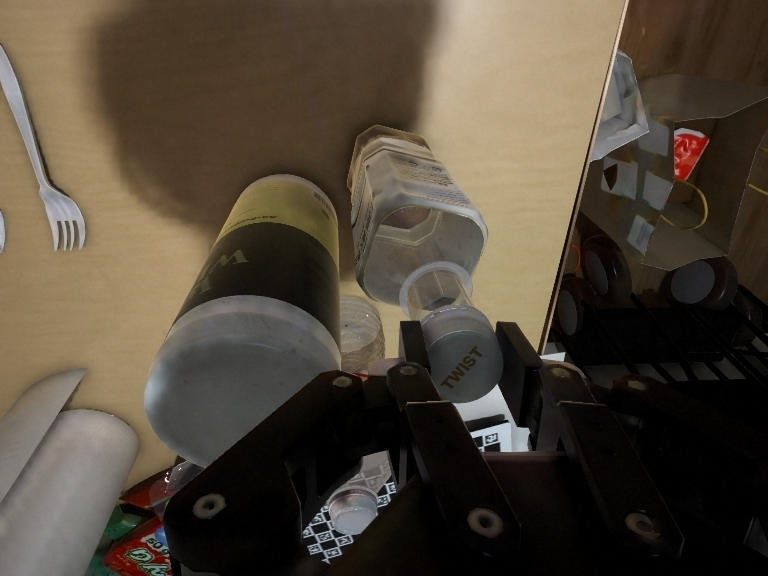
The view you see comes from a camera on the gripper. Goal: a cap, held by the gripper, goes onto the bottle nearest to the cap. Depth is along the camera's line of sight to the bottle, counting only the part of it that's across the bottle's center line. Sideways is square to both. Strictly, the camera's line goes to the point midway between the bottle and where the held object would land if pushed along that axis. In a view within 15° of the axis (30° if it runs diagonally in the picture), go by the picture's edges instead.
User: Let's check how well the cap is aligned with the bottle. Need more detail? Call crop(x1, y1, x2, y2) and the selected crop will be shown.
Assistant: crop(360, 260, 530, 430)
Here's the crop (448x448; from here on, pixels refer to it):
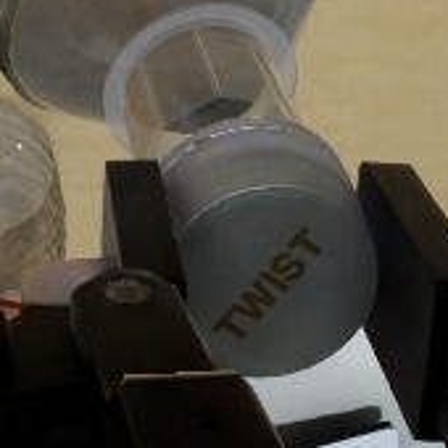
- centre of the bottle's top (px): x=226, y=161
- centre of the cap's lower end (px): x=244, y=213
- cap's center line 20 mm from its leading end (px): x=268, y=280
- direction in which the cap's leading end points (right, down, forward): [-0.02, -0.33, 0.94]
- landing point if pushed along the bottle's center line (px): x=235, y=189
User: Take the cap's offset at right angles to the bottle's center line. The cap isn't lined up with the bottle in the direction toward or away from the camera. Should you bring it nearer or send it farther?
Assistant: Nearer
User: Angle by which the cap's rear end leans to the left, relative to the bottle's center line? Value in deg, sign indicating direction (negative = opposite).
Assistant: 0
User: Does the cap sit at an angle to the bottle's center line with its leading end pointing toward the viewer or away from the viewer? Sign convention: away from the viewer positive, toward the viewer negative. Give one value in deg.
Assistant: +13
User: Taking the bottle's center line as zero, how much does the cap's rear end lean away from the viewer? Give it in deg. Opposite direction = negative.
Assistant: -13
